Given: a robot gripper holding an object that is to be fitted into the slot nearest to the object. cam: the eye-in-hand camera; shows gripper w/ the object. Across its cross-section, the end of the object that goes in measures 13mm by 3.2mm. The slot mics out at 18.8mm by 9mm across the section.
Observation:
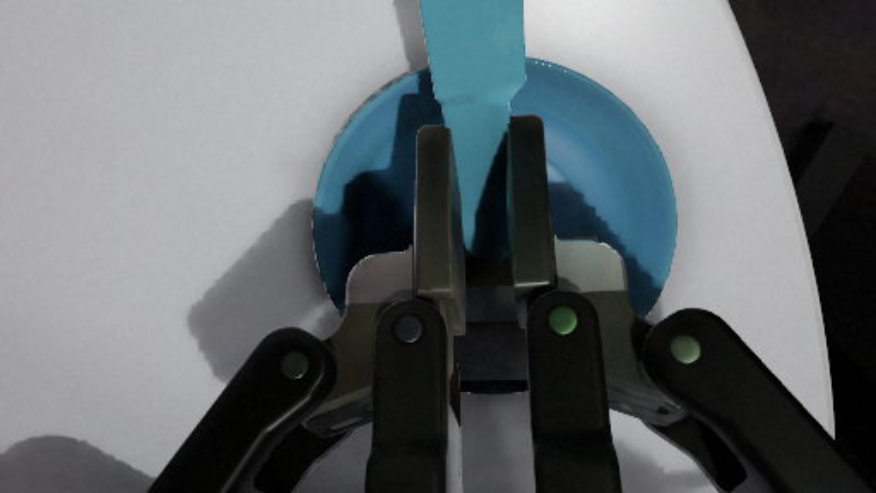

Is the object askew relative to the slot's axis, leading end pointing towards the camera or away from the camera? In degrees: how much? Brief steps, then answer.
Leading end at [493, 256]
50 mm back along its center line: [476, 114]
If it were straight, that would be at [473, 102]
The difference has a component of 11.7 px towards the camera
At about 3.51 px/mm, that's 11.7 / 3.51 = 3.3 mm
Its back end leans asin(3.3 / 50) = 4° that way, so its leading end points away from the camera
So: 4° away

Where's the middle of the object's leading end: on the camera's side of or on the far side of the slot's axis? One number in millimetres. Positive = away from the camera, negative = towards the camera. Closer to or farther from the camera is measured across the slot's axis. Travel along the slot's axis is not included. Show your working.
Leading end at [493, 256], slot at [493, 271]
Gap along the axis ≈ 1.9 mm
Pushed straight in, it lands at [494, 260]
Its miss has a component of 10.3 px away from the camera
Scale that way ≈ 3.26 px/mm
Offset = 10.3 / 3.26 = 3.2 mm
So: +3.2

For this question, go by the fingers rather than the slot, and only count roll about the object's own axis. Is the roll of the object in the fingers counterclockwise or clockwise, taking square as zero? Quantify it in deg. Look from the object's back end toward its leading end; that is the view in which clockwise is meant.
3° clockwise

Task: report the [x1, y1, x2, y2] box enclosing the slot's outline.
[455, 255, 532, 287]

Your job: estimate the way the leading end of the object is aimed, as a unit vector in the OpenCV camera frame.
[0.13, 0.55, 0.82]
